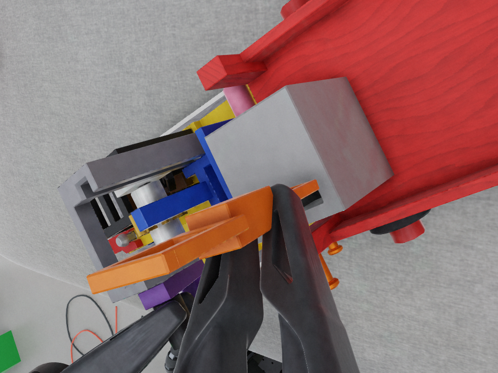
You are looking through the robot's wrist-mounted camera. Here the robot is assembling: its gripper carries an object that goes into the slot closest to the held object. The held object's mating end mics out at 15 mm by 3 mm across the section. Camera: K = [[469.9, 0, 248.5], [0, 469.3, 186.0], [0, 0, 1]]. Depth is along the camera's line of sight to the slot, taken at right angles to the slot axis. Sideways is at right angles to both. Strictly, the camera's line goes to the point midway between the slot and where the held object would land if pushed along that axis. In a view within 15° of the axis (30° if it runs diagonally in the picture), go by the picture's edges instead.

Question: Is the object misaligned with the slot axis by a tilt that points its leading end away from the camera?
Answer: Yes

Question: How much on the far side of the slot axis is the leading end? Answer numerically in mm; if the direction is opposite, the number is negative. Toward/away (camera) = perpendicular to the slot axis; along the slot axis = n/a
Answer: -6.9

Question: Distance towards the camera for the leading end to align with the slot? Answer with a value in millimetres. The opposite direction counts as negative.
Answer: -6.9

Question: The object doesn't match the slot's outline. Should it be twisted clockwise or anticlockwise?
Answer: anticlockwise

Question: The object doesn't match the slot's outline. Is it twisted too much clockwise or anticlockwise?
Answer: clockwise

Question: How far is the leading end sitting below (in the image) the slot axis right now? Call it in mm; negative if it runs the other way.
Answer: -3.8

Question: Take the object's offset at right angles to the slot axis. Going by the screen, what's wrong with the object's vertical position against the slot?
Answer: It's high

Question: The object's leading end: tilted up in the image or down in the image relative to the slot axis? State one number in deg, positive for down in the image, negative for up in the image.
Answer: 0
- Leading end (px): (293, 191)
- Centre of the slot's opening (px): (297, 204)
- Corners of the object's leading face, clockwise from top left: (268, 194), (316, 178), (320, 189), (272, 204)
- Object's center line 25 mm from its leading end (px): (258, 209)
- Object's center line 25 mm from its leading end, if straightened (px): (243, 218)
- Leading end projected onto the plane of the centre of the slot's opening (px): (308, 184)
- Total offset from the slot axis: 7.9 mm
